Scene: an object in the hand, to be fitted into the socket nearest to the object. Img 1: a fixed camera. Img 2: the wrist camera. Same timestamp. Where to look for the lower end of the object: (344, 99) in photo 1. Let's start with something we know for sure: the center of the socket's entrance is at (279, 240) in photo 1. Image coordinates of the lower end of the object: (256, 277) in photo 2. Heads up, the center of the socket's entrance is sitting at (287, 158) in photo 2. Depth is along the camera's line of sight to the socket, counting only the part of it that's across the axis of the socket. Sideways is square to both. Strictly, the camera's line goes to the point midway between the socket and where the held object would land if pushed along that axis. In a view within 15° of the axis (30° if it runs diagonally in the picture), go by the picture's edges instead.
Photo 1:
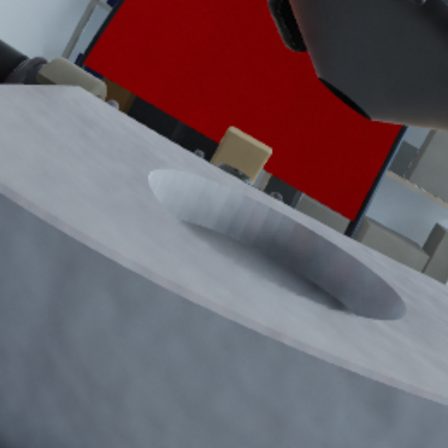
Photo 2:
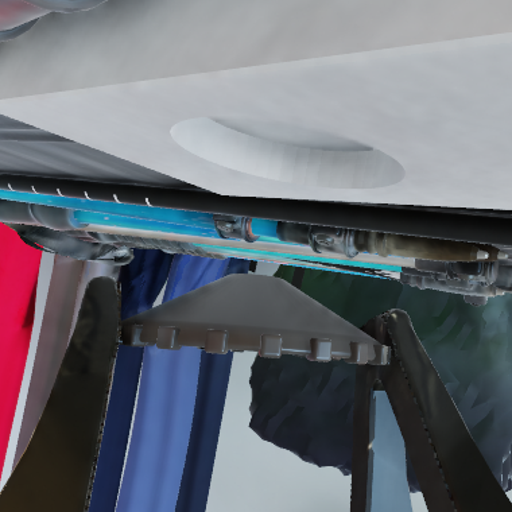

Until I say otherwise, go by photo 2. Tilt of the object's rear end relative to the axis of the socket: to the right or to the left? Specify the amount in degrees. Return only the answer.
5° right
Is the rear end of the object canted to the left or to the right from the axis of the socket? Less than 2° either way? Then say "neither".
right
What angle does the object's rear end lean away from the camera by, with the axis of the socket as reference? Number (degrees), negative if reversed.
-6
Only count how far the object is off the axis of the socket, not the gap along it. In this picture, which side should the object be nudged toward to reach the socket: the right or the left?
It should be nudged toward the right.
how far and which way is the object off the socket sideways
2.0 mm left
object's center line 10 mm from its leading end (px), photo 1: (383, 51)
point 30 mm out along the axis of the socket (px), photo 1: (370, 75)
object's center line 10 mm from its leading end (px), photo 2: (251, 328)
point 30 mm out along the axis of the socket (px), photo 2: (261, 305)
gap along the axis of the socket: 24.7 mm
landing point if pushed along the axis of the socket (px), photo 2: (278, 157)
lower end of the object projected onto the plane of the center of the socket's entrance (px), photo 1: (271, 234)
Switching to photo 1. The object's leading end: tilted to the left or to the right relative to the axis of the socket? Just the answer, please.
left
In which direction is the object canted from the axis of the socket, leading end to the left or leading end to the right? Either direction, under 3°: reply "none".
left
